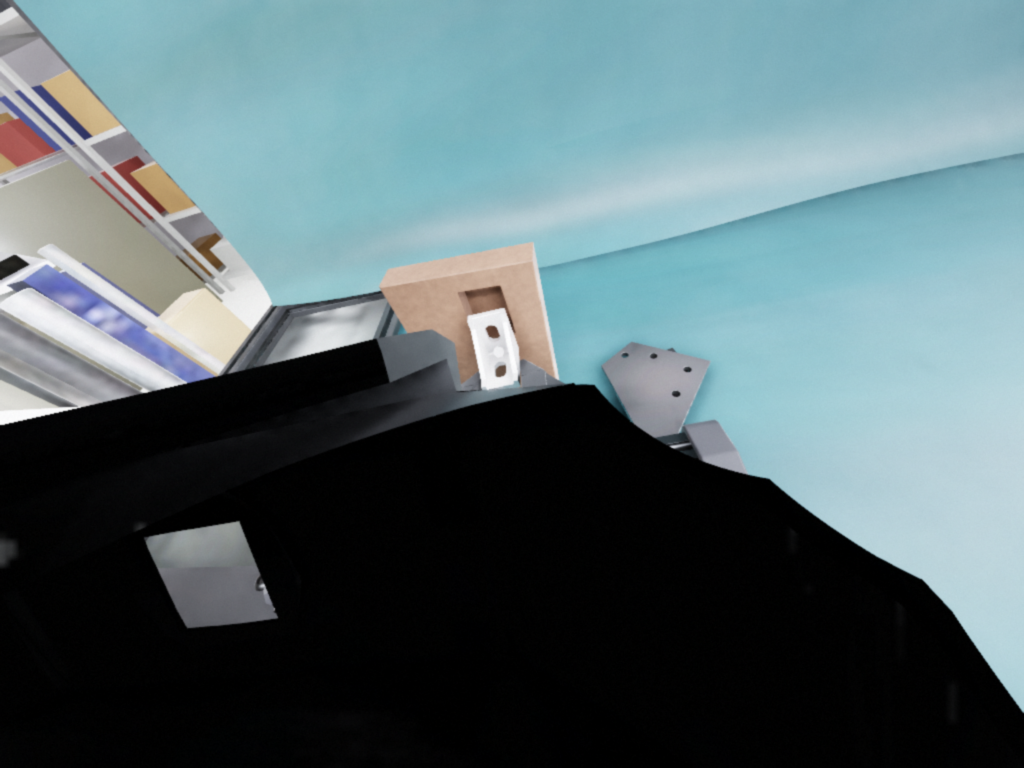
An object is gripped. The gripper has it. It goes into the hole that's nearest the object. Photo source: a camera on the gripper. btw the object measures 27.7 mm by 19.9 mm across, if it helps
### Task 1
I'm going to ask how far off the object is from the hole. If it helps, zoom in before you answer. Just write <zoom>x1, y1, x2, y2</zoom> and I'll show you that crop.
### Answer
<zoom>420, 270, 560, 410</zoom>
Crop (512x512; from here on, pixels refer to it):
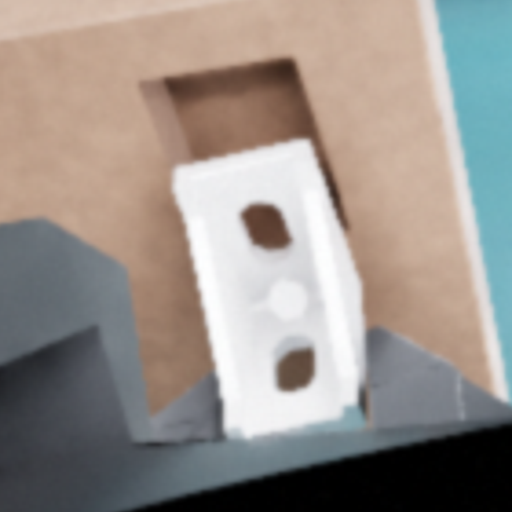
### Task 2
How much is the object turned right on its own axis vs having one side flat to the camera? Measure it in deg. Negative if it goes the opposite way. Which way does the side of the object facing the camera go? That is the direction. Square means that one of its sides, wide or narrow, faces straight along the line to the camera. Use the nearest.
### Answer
-17
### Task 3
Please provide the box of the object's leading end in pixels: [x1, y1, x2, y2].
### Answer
[169, 135, 361, 314]
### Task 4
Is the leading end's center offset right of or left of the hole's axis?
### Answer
Right
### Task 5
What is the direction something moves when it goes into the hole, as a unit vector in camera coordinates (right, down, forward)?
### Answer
[0.06, -0.77, 0.63]
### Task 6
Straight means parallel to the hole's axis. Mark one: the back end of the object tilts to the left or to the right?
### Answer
right
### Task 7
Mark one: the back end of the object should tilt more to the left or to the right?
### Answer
left
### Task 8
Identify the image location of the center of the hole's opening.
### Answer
(246, 160)
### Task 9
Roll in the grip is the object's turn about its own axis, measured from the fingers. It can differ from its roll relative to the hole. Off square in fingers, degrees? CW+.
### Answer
+2°
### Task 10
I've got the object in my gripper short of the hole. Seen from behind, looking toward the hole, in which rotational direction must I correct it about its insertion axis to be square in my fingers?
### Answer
Counter-clockwise
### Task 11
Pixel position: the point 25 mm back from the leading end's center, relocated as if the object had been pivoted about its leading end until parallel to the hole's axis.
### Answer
(252, 363)
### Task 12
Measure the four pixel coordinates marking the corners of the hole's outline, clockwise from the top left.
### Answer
(132, 82), (298, 55), (350, 231), (202, 250)
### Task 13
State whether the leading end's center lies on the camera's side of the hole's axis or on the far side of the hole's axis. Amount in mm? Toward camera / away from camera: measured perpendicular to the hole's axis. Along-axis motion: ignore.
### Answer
Far side, 6.3 mm
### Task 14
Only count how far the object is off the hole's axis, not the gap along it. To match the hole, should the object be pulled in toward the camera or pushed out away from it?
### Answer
Pulled in
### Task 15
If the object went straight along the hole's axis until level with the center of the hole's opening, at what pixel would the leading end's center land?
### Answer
(274, 199)
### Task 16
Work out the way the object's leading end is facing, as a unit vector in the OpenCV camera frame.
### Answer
[-0.04, -0.74, 0.67]
